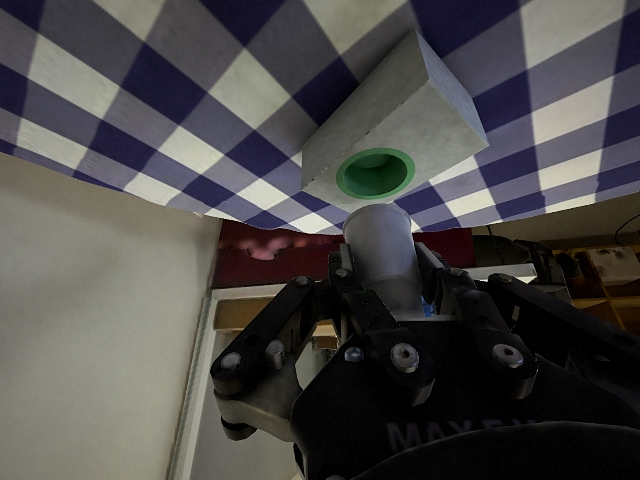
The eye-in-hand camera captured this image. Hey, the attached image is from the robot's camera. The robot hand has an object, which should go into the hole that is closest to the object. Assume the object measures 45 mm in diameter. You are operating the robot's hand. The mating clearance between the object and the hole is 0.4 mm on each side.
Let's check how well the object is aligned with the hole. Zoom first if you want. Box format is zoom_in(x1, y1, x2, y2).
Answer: zoom_in(250, 90, 520, 360)
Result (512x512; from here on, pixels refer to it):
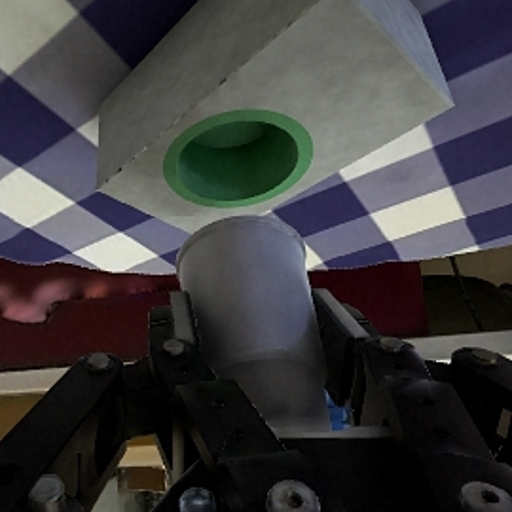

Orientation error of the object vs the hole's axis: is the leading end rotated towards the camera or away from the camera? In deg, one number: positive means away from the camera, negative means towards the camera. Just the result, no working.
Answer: +12

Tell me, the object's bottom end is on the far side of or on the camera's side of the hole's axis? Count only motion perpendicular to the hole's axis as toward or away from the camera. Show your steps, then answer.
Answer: Leading end at (239, 261), hole at (236, 165)
Gap along the axis ≈ 39.3 mm
Pushed straight in, it lands at (230, 173)
Its miss has a component of 7.1 px away from the camera
Scale that way ≈ 1.66 px/mm
Offset = 7.1 / 1.66 = 4.3 mm
Final answer: Far side

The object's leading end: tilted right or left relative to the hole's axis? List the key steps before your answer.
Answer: Leading end at (239, 261)
50 mm back along its center line: (260, 389)
If it were straight, that would be at (253, 402)
The difference has a component of 7.8 px right
At about 3.42 px/mm, that's 7.8 / 3.42 = 2.3 mm
Its tail end leans asin(2.3 / 50) = 3° that way, so its leading end points left
Final answer: Left
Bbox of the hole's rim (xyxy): [176, 120, 298, 200]
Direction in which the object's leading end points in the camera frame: [0.01, -0.78, 0.63]
